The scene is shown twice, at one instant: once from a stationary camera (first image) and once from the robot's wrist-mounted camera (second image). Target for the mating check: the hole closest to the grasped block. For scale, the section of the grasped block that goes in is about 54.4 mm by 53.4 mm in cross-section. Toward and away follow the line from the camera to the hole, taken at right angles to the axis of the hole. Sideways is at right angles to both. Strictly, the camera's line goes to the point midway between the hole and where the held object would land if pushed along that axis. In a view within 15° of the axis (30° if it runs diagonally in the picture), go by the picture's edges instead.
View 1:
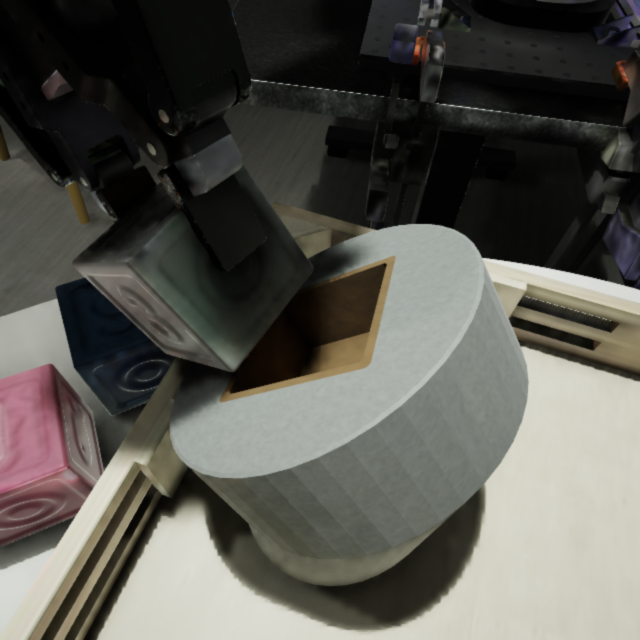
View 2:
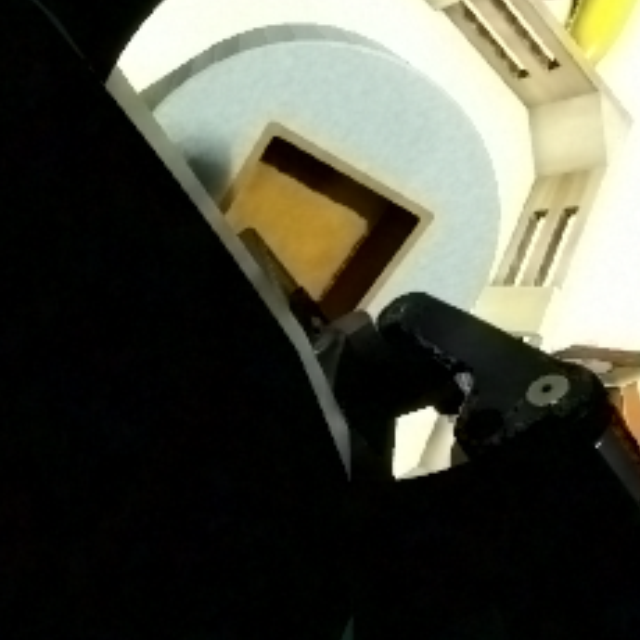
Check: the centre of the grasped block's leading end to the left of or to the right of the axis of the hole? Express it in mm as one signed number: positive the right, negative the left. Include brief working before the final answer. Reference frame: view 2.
Leading end at x=232, y=326, hole at x=304, y=247
Gap along the axis ≈ 10.6 mm
Pushed straight in, it lands at x=232, y=310
Its miss has a component of 77.9 px to the left
Scale that way ≈ 2.93 px/mm
Offset = 77.9 / 2.93 = 26.6 mm
Answer: -26.6
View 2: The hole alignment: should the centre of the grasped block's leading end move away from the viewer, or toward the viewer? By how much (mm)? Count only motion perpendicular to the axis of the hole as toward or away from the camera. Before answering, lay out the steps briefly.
View 2: leading end at x=232, y=326, hole at x=304, y=247
View 1: leading end at x=238, y=313, hole at x=311, y=325
Let g be the gap along the axis, d the offset away from view 2's camera, and s the offset to the right in view 2
s ≈ -26.6 mm
In view 2 it looks 20.4 mm out along the axis: 0.42 g + 0.9 d + 0.13 s = 20.4
In view 1 it looks 21.4 mm out along the axis: 0.89 g - 0.01 d - 0.46 s = 21.4
Solving: g = 10.5 mm, d = 21.6 mm
Answer: toward, 21.6 mm
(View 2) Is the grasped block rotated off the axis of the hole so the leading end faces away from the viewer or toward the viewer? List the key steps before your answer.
Leading end at x=232, y=326
10 mm back along its center line: x=235, y=342
If it were straight, that would be at x=232, y=342
The difference has a component of 0.9 px away from the viewer
At about 2.63 px/mm, that's 0.9 / 2.63 = 0.3 mm
Its rear end leans asin(0.3 / 10) = 2° that way, so its leading end points toward the viewer
Answer: toward
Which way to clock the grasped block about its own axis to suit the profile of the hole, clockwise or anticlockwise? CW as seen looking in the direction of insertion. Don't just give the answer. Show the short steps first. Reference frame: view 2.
Across its leading end, its midline runs from x=169, y=368 to x=297, y=282
Matched to the hole, that would run from x=195, y=384 to x=273, y=262
So it's rolled about 25° clockwise
Answer: anticlockwise
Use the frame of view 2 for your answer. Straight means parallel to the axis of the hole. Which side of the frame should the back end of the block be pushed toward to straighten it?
Left
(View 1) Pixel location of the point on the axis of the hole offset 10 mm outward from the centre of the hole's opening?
x=297, y=305
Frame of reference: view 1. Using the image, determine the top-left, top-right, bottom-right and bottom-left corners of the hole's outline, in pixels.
x=276, y=301, x=387, y=262, x=362, y=361, x=228, y=394
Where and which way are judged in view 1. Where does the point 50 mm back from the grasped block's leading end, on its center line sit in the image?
x=156, y=219
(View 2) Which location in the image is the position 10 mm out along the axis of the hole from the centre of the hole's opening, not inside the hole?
x=307, y=259
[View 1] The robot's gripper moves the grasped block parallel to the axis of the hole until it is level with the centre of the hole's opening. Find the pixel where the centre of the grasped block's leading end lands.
x=253, y=332
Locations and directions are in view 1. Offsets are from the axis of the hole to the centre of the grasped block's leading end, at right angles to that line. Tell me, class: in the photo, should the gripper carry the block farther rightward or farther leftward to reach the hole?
It should carry it farther rightward.
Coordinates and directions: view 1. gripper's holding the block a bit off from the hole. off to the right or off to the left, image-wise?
to the left
